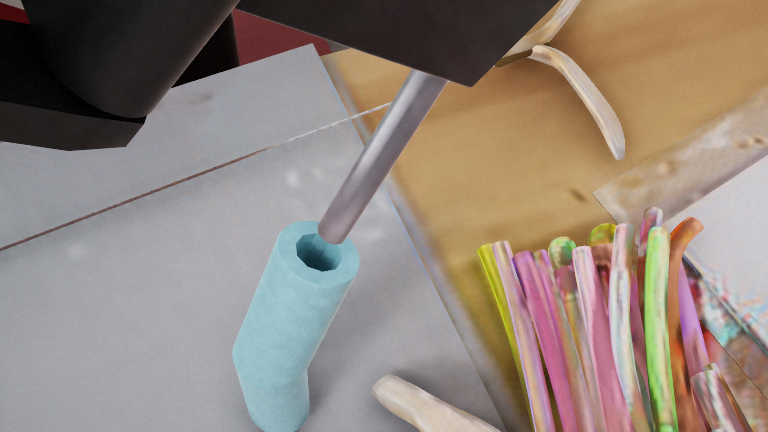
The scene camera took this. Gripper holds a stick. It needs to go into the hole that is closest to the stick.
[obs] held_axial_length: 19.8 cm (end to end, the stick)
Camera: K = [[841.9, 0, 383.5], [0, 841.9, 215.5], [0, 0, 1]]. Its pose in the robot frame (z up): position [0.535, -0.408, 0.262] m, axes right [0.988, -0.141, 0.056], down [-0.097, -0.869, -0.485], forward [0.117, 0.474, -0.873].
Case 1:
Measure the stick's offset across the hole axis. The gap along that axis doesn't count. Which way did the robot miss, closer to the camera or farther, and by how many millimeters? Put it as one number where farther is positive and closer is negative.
-4.1 mm

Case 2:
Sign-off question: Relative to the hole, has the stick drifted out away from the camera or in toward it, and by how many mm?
In toward the camera, 4.1 mm

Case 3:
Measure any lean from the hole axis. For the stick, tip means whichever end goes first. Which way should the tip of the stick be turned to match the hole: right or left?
Right

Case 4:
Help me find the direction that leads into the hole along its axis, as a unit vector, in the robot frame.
[-0.34, -0.23, -0.91]

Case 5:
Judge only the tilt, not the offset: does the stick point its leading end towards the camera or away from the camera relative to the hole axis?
away

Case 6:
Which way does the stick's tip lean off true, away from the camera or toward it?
Away

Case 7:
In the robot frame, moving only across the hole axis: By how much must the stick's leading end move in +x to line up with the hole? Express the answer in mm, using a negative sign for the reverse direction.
1.0

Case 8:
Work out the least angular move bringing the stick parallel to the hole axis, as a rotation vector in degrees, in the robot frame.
[-4, -3, 2]

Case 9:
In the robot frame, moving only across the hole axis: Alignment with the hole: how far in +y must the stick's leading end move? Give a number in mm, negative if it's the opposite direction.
3.8

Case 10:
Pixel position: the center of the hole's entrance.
[319, 252]

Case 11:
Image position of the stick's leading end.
[331, 232]

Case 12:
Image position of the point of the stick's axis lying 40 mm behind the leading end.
[411, 105]

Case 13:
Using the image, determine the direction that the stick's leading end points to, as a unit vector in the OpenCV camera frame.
[-0.42, 0.62, 0.67]

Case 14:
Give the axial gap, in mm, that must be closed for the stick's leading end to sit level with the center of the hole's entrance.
11.1 mm

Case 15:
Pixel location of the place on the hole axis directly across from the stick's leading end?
[334, 220]

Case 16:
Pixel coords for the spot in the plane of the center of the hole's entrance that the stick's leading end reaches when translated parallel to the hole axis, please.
[316, 264]
